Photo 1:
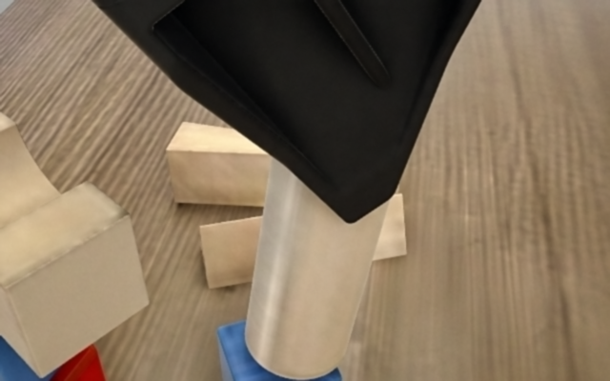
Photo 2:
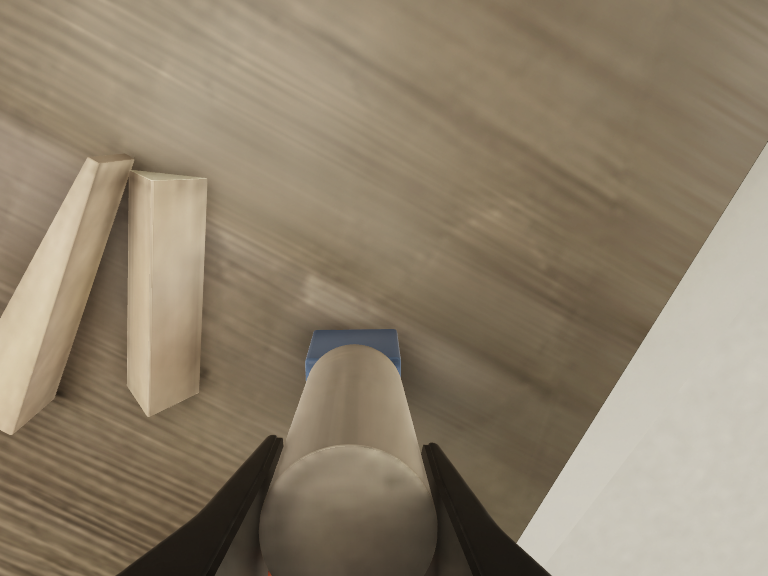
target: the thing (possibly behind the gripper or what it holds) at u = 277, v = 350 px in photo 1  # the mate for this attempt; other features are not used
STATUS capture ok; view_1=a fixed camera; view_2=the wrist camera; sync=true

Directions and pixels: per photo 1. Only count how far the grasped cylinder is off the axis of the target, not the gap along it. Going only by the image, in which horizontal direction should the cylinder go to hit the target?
Leftward

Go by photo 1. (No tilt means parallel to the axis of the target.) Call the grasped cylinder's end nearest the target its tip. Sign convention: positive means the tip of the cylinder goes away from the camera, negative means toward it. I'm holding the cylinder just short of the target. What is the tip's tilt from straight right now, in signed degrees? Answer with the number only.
-2

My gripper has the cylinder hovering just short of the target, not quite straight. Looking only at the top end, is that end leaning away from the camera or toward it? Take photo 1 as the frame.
Away from the camera.

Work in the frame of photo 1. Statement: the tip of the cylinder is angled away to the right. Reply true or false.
false

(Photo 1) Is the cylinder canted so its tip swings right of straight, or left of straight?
Left

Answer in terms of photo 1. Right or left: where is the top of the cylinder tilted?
right

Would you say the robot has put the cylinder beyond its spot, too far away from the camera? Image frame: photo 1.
Yes
